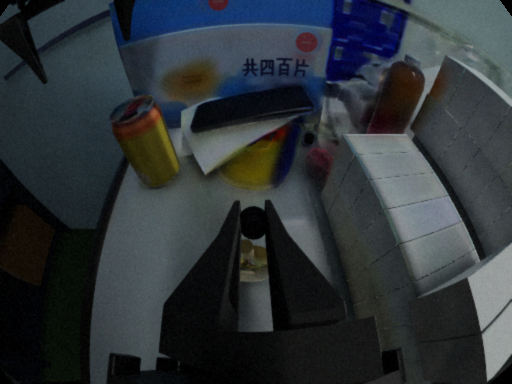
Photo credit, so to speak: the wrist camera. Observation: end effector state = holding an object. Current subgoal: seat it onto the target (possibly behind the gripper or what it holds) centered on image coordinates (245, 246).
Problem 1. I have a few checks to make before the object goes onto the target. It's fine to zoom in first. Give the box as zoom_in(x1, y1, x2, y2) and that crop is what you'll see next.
zoom_in(220, 180, 320, 280)
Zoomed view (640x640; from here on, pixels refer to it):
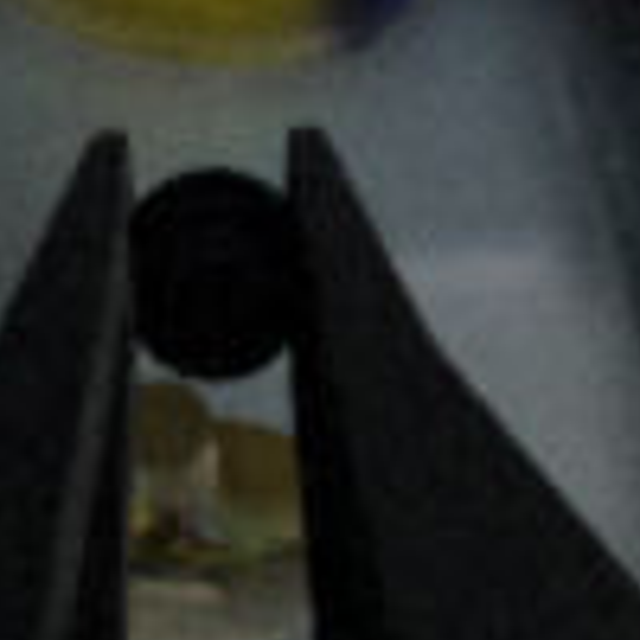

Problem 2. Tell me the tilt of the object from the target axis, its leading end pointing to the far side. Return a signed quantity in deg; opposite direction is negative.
-12

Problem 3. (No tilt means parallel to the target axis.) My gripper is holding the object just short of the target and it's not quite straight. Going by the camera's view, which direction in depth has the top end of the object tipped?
Away from the camera

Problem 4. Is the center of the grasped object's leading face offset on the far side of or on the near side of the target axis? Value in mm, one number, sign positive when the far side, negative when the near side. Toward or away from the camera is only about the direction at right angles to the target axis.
-2.5
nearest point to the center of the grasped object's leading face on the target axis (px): (141, 305)
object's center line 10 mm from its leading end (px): (213, 251)
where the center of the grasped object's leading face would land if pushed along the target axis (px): (223, 438)
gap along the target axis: 30.3 mm
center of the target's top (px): (161, 424)
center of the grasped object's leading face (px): (215, 321)
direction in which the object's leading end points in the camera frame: [0.01, 0.75, 0.66]

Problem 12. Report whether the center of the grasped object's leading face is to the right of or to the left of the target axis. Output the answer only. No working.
right

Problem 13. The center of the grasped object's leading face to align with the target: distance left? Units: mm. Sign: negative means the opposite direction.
6.8
